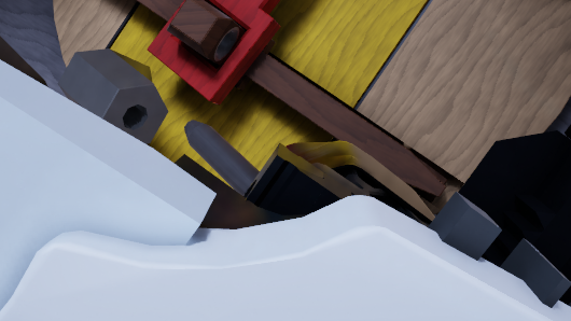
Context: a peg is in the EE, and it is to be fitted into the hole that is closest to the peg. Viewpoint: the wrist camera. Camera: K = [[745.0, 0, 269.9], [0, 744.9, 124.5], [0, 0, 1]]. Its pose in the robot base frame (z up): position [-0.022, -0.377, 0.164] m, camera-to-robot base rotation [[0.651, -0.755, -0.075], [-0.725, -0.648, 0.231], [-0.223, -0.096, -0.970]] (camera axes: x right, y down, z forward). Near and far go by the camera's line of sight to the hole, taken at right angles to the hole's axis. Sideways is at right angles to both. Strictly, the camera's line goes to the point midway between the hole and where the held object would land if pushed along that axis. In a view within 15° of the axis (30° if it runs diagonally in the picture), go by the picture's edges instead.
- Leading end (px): (190, 125)
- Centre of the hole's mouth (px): (135, 117)
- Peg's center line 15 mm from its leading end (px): (221, 156)
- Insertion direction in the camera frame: [-0.59, -0.41, 0.69]
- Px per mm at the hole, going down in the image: 3.4
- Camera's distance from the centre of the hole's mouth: 22.2 cm
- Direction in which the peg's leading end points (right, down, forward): [-0.60, -0.52, 0.61]
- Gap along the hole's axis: 24.9 mm
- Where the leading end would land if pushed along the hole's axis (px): (146, 90)
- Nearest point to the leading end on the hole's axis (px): (178, 154)
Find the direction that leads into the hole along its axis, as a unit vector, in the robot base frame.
[-0.12, 0.86, -0.50]
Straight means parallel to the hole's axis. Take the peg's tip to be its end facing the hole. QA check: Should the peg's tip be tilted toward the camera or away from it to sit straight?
The tip should be tilted 7° away from the camera.
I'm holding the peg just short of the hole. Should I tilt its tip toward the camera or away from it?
Away from the camera.
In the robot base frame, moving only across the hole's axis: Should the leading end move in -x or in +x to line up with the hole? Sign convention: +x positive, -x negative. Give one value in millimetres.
-8.3
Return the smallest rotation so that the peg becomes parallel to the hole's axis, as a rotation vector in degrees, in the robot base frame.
[-6, 2, 4]
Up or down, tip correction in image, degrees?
Down 4°
